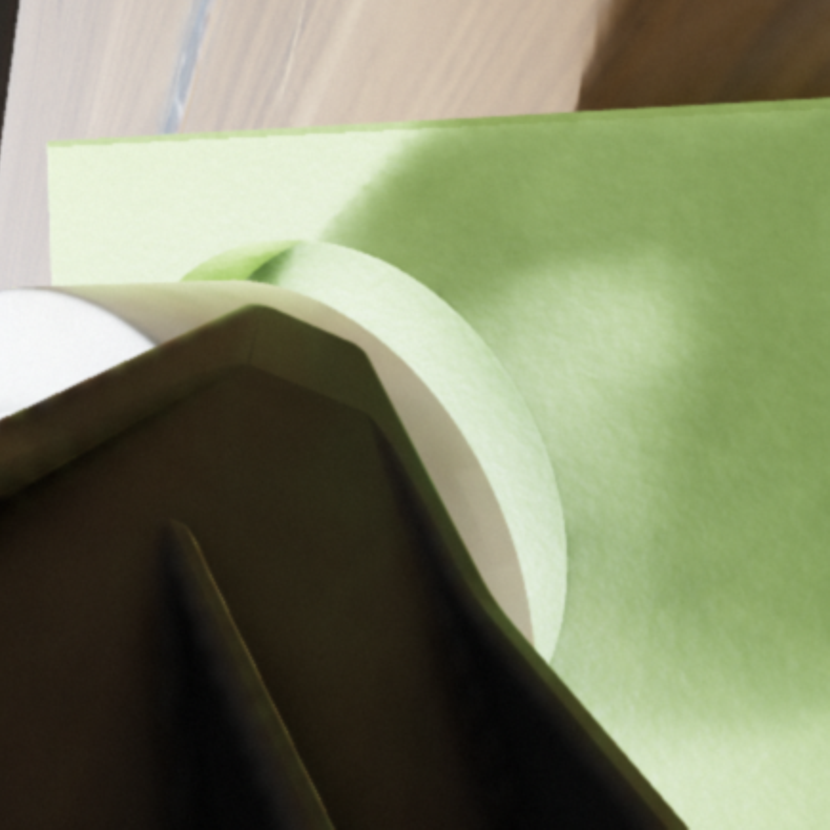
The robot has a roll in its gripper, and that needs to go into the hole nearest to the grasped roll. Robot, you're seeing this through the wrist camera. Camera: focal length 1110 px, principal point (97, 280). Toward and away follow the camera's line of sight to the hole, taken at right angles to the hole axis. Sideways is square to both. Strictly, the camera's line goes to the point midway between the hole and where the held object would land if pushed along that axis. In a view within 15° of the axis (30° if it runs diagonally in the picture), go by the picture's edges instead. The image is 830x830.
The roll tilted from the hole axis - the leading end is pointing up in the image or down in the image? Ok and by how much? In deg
Down, 4 degrees
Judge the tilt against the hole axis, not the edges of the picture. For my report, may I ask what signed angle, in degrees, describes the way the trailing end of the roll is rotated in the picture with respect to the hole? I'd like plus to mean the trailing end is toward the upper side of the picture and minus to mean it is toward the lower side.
+4°
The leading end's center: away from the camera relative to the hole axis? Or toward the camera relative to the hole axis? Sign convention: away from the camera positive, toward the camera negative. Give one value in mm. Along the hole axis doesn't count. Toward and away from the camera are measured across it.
-6.1
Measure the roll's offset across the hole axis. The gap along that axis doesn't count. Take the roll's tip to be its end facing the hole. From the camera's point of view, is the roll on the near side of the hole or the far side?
The near side.
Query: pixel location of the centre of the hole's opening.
(300, 505)
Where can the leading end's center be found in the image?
(238, 591)
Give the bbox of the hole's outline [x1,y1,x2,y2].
[112, 239, 567, 778]
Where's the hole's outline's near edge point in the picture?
(527, 405)
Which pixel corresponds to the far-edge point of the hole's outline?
(136, 577)
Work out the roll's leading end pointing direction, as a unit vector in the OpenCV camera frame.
[0.75, -0.02, 0.66]
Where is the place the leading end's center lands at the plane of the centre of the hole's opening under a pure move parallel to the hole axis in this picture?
(357, 537)
